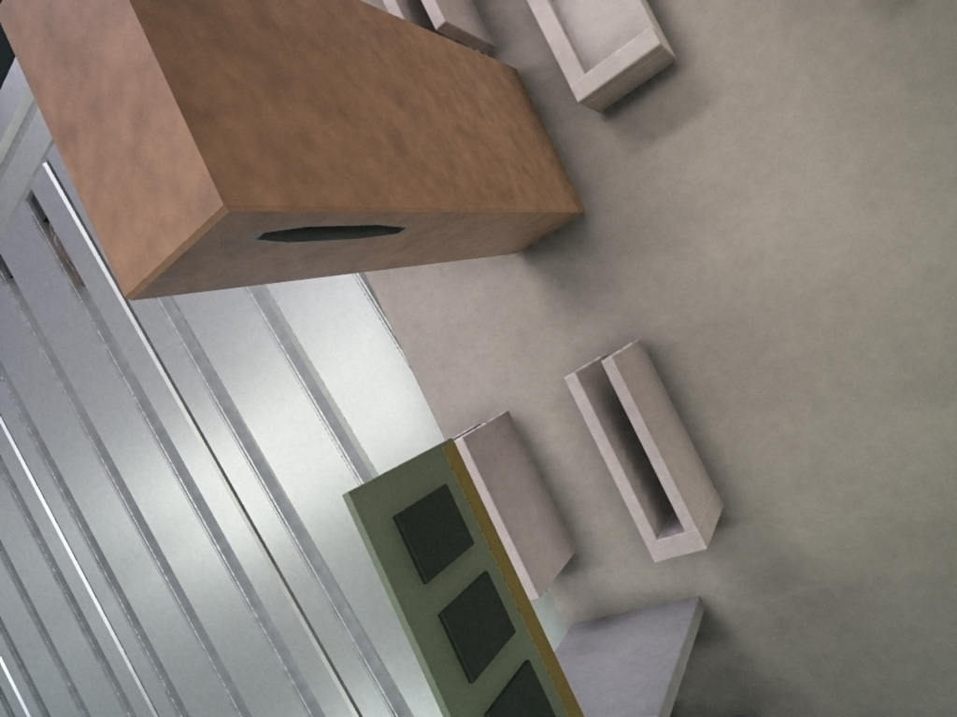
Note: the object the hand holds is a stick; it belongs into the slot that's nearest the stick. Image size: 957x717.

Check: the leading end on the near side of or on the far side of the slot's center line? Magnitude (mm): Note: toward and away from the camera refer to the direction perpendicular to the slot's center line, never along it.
Far side, 15.5 mm

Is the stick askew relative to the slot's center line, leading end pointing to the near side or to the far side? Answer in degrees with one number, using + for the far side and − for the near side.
1

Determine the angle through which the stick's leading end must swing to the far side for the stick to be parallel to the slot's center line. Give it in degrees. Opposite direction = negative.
-1
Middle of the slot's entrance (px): [340, 233]
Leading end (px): [402, 462]
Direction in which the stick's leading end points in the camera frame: [-0.43, -0.90, 0.07]
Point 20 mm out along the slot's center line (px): [408, 377]

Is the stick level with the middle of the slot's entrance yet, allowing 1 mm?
No
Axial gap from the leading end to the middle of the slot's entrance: 30.1 mm
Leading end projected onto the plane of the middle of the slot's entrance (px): [316, 278]
